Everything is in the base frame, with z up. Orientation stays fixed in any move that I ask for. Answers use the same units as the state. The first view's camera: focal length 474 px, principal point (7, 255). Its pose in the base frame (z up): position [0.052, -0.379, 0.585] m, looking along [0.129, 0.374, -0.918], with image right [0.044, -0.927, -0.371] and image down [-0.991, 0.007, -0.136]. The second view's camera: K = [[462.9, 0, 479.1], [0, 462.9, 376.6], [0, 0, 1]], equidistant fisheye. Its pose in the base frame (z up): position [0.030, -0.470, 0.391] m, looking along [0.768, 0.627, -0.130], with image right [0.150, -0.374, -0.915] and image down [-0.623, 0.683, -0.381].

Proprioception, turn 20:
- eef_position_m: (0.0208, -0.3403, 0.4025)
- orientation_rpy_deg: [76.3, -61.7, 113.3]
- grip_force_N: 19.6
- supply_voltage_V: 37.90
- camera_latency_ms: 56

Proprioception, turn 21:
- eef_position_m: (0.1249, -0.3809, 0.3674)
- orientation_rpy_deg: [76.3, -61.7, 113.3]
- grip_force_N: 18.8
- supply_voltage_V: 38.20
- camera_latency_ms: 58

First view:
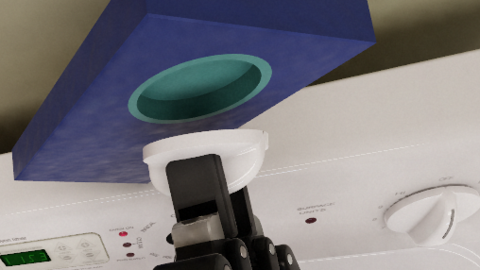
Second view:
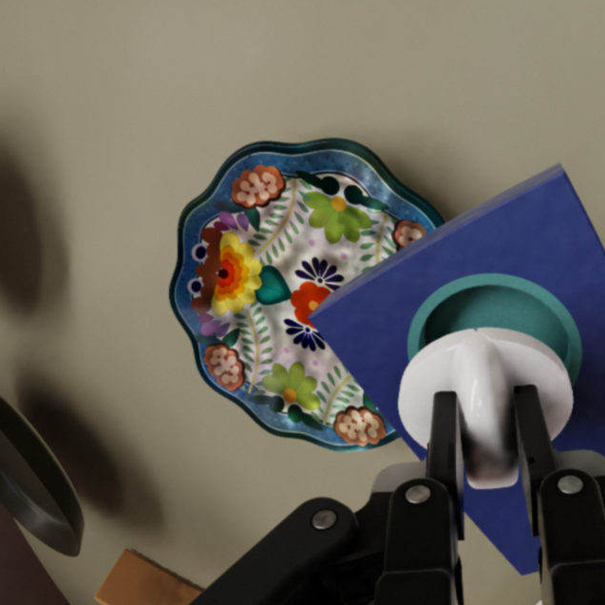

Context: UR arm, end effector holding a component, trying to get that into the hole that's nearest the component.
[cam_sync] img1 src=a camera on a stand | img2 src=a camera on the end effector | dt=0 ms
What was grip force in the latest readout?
18.8 N
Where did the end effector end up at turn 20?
(0.0208, -0.3403, 0.4025)
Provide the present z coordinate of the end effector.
0.3674 m
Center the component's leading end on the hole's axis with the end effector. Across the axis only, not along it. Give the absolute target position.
(0.1250, -0.3814, 0.3670)
